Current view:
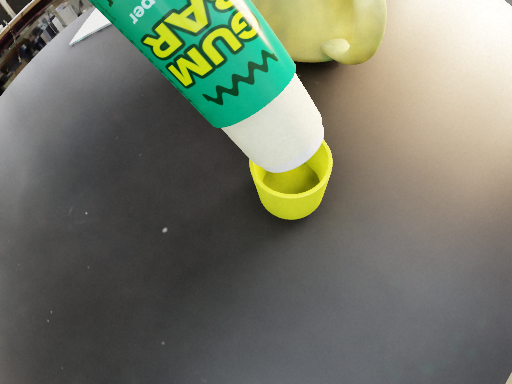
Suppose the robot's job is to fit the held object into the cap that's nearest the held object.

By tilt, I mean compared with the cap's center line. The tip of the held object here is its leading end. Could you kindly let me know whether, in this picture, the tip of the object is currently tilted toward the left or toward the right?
The tip is tilted toward the right.
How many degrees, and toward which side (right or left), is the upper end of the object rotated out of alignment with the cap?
28° to the left
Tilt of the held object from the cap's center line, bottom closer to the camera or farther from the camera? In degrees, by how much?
16 deg closer
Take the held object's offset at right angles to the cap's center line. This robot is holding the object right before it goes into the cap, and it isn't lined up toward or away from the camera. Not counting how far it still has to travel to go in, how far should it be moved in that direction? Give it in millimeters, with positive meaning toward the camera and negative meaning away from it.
+0.7 mm
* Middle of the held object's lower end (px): (291, 144)
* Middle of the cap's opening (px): (290, 158)
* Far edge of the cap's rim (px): (290, 128)
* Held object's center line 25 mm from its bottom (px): (247, 87)
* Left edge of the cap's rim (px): (253, 159)
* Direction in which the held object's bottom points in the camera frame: [0.56, 0.55, 0.62]
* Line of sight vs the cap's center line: 30 deg
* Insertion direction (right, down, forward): [0.13, 0.38, 0.92]
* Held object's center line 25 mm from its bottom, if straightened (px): (289, 91)
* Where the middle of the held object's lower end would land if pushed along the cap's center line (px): (291, 157)
